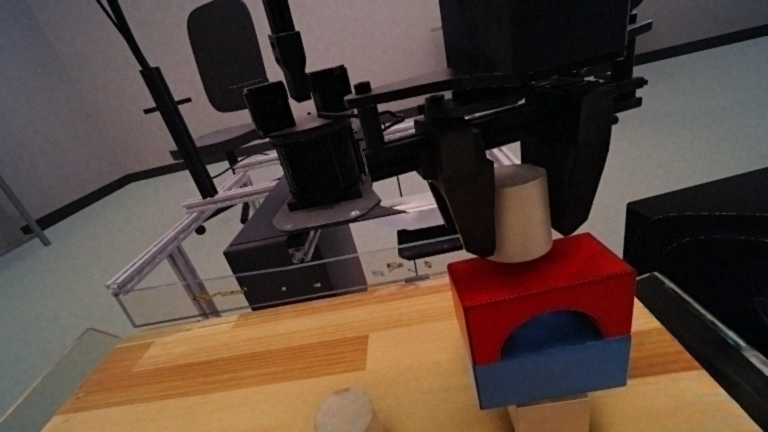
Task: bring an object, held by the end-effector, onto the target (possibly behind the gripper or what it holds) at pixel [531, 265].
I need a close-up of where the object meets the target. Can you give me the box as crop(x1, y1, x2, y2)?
crop(360, 90, 700, 430)
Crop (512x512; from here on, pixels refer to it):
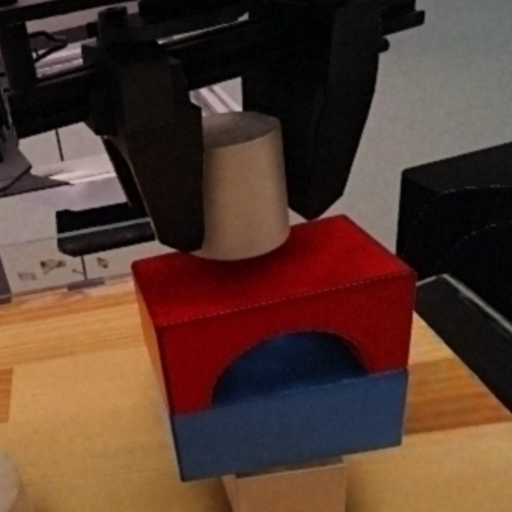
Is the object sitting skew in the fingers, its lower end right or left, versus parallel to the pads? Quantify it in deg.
0 degrees
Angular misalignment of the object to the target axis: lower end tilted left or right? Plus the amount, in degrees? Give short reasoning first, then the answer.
Lower end at [231, 233]
20 mm back along its center line: [222, 164]
If it were straight, that would be at [226, 166]
The difference has a component of 3.6 px left
At about 4.22 px/mm, that's 3.6 / 4.22 = 0.9 mm
Its upper end leans asin(0.9 / 20) = 3° that way, so its lower end points right
Answer: 3 degrees right
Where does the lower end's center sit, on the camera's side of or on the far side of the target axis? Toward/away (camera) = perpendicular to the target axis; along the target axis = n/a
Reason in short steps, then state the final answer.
Lower end at [231, 233], target at [258, 264]
Gap along the axis ≈ 4.3 mm
Pushed straight on, it lands at [232, 246]
Its miss has a component of 18.5 px away from the camera
Scale that way ≈ 2.24 px/mm
Offset = 18.5 / 2.24 = 8.3 mm
Answer: Far side
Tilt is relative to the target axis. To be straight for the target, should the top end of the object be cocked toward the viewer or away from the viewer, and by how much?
Toward the viewer, 5°
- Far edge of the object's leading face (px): [231, 210]
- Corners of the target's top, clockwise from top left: [129, 259], [345, 211], [420, 271], [155, 329]
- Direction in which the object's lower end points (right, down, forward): [0.24, 0.91, 0.34]
